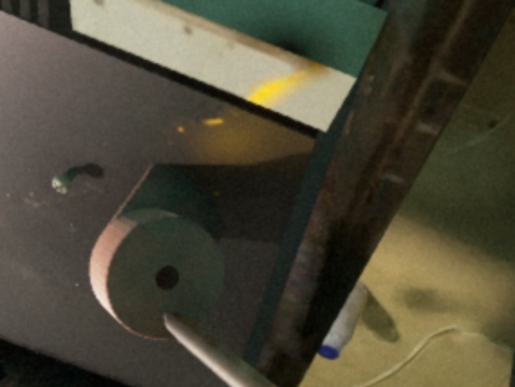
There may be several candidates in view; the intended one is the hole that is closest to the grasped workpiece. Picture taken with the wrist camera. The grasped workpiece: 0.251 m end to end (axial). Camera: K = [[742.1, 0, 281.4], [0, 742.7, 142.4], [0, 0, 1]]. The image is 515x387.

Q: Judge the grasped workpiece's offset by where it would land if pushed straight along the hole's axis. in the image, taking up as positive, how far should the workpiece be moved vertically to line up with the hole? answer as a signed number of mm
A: +8.4 mm

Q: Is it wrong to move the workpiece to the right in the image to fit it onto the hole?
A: No

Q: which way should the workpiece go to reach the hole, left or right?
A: right

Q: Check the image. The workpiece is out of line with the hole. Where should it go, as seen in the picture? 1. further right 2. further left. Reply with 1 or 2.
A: 1
